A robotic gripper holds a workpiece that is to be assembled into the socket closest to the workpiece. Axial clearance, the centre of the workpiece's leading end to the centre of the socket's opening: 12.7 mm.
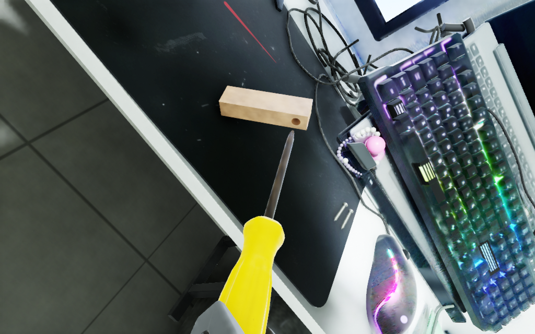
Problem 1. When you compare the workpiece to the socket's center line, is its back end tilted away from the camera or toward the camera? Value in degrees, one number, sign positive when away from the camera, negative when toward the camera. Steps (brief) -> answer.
If it were straight, the workpiece would be seen about 45° from end-on
It's seen about 33° from end-on
Its back end leans 45 - 33 = 12° toward the camera, so its leading end points away from the camera
=> -12
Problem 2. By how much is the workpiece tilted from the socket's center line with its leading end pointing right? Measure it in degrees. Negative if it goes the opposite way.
-1
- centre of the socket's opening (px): (295, 121)
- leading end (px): (292, 130)
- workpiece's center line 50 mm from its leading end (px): (282, 165)
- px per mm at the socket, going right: 1.1
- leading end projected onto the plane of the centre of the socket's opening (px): (295, 121)
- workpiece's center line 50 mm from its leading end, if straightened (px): (279, 174)
